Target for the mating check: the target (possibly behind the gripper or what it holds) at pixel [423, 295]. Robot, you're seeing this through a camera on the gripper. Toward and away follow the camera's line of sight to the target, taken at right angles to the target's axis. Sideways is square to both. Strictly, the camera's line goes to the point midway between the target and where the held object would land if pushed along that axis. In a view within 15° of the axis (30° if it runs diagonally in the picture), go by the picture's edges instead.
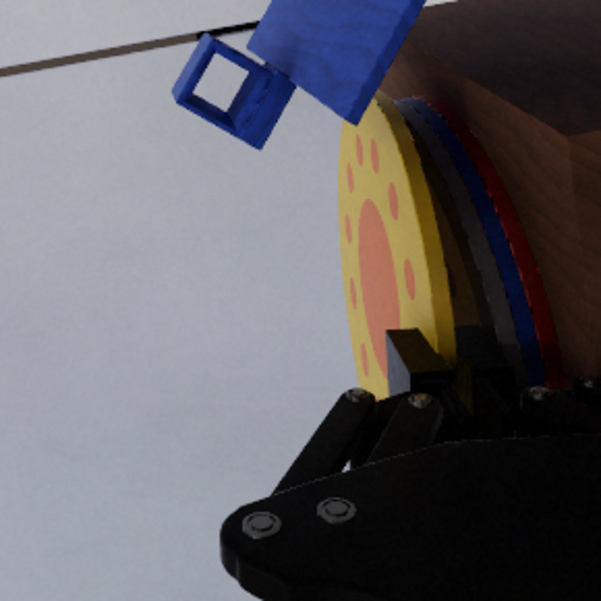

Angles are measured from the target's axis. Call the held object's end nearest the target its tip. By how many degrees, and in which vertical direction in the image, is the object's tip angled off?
8° down

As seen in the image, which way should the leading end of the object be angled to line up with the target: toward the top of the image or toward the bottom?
top

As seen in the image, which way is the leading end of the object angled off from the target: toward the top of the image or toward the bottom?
bottom

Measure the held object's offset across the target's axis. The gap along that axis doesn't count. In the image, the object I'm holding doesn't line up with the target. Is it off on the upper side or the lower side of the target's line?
upper

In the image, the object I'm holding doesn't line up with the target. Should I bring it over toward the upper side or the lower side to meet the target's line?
lower

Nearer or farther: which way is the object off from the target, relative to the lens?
Nearer

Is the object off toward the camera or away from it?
toward

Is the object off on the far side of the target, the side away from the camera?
No
